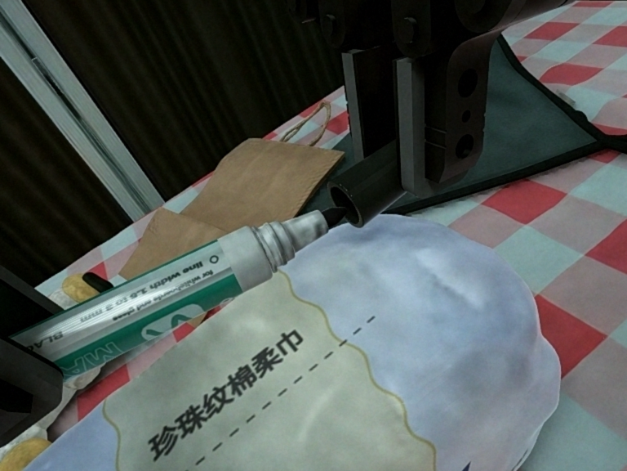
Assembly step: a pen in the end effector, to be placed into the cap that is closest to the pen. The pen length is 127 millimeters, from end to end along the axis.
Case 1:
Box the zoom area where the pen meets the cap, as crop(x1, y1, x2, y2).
crop(250, 140, 390, 280)
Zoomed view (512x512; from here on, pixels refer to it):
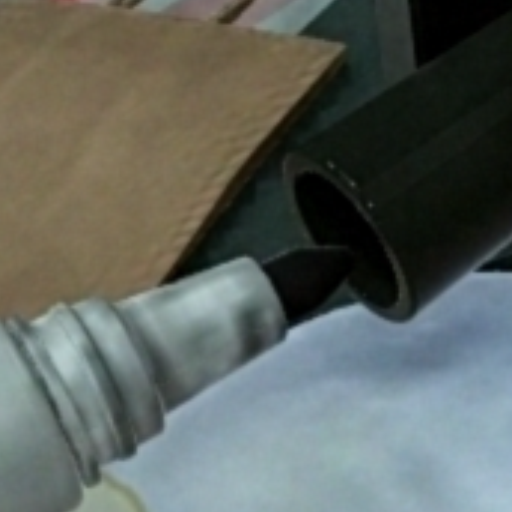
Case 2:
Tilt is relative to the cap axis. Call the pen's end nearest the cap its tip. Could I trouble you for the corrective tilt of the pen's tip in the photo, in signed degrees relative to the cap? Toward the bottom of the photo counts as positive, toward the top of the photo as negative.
-9.7°
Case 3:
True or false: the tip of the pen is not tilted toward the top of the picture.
True
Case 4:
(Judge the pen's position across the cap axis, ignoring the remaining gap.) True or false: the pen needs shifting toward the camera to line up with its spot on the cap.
False
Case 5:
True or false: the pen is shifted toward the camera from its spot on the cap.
True
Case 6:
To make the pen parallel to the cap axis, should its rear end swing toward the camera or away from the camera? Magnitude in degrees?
Toward, 1.7°
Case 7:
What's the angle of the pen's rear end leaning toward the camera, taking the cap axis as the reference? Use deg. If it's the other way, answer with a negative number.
-1.7
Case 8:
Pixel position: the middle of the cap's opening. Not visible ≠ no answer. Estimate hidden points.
[345, 240]
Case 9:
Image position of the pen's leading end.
[351, 256]
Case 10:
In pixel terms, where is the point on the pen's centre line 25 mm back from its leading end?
[59, 399]
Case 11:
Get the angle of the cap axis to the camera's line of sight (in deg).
70.7°
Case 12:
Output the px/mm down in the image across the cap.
12.7
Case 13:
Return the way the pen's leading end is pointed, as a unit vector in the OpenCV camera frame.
[0.88, -0.43, 0.20]
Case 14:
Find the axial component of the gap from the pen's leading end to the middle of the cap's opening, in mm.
1 mm
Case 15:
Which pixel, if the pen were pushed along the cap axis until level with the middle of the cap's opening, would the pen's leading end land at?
[366, 245]
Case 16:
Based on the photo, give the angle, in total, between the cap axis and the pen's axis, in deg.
9.8°
